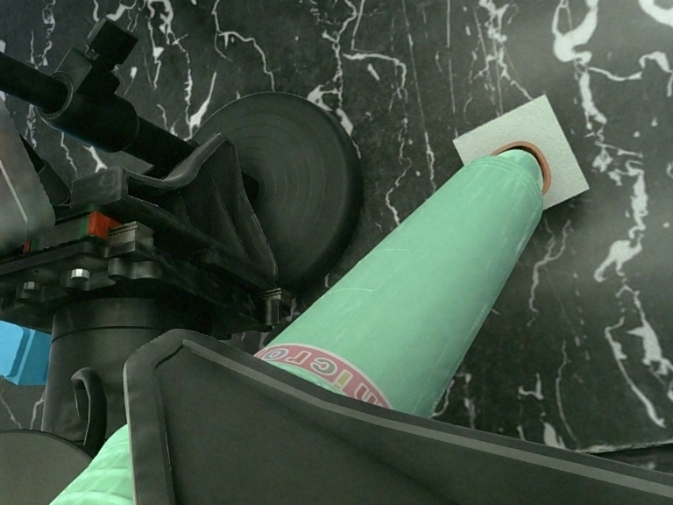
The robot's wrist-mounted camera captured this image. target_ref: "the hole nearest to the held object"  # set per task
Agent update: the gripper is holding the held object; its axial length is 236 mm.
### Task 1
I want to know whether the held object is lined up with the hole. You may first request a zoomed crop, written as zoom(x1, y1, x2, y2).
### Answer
zoom(440, 100, 600, 260)
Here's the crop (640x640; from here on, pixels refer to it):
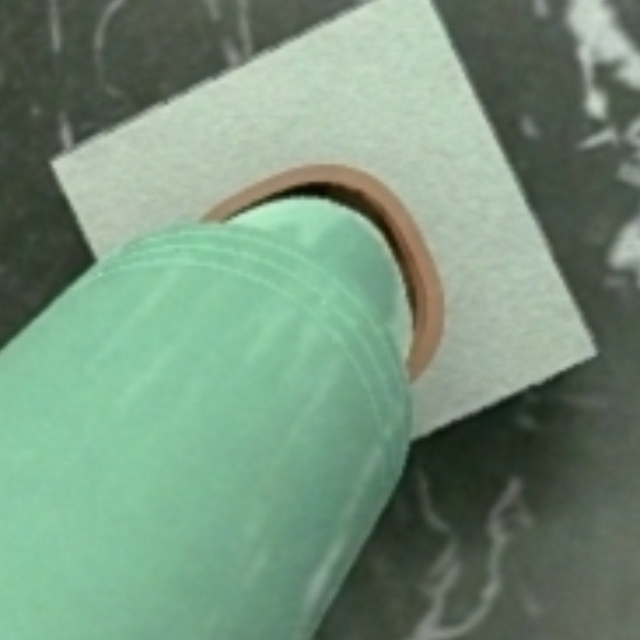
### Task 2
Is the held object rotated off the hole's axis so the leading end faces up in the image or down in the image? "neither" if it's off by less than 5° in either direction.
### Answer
Up
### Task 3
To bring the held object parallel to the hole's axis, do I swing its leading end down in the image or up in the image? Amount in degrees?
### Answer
Down, 15°
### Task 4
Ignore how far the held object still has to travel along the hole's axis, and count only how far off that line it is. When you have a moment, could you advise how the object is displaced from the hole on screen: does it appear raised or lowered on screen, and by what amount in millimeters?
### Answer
Raised, 1.9 mm
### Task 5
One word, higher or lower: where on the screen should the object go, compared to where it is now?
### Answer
lower
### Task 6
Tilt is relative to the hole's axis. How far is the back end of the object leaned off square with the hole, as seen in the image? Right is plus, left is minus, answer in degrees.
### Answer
-14°
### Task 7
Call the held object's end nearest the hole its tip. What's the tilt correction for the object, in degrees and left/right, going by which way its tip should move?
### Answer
14° left
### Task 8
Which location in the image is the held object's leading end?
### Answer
(315, 284)
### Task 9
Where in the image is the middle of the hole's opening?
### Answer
(307, 299)
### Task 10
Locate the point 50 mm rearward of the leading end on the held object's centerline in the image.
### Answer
(178, 458)
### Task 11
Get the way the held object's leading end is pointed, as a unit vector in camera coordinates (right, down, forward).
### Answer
[0.44, -0.38, 0.81]
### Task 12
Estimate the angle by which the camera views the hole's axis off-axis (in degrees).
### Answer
3°
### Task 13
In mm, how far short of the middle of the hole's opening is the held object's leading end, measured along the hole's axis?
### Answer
Can't tell exactly when looking along the axis: roughly 0 to 18 mm. A side view would settle it.
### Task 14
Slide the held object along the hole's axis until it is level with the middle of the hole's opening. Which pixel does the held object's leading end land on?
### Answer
(309, 280)
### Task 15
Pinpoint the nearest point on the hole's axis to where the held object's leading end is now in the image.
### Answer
(313, 304)
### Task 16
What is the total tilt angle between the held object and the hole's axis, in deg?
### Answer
21°
